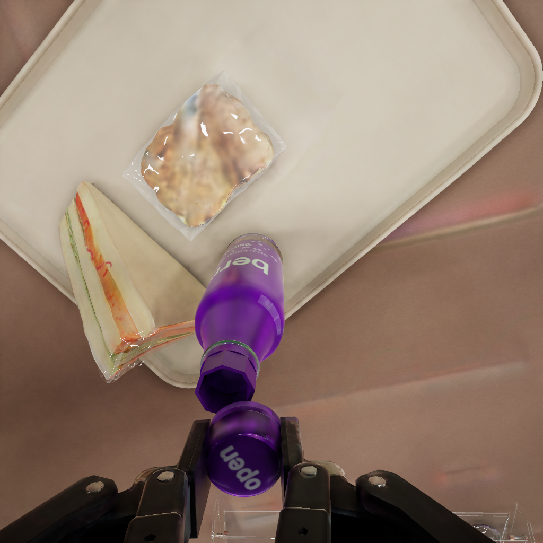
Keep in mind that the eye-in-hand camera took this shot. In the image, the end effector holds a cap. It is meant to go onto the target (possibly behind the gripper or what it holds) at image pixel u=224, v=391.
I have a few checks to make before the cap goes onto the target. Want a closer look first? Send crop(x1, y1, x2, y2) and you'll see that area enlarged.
crop(190, 350, 350, 510)
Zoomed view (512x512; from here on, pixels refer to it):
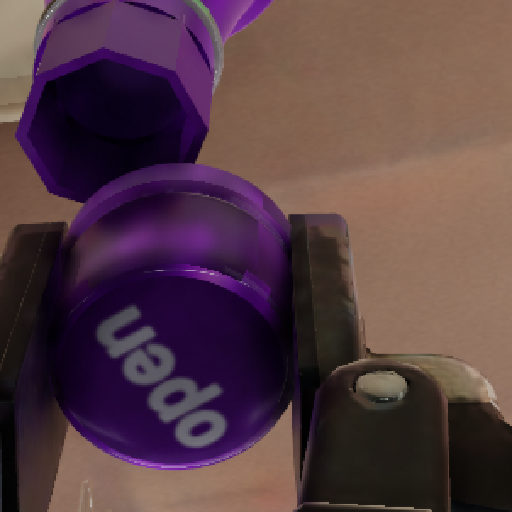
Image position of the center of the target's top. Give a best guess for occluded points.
(111, 133)
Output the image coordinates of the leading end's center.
(180, 268)
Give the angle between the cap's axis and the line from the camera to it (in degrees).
37.3 degrees
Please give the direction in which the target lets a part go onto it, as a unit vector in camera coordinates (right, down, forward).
[0.02, -0.31, 0.95]
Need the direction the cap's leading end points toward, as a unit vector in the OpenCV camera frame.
[-0.01, -0.26, 0.96]
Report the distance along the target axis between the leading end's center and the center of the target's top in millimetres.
8.2 mm
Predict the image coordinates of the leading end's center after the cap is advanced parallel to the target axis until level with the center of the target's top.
(186, 224)
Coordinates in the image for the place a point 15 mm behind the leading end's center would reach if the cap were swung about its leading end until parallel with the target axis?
(170, 362)
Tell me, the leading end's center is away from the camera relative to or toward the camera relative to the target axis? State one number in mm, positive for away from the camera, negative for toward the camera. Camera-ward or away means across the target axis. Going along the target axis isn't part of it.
11.7
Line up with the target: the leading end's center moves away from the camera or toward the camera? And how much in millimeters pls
toward, 11.7 mm
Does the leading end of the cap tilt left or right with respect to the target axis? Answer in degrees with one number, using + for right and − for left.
-1.0
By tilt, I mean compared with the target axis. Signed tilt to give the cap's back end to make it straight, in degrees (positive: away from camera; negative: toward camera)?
+2.8°
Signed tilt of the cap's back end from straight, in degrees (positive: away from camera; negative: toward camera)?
-2.8°
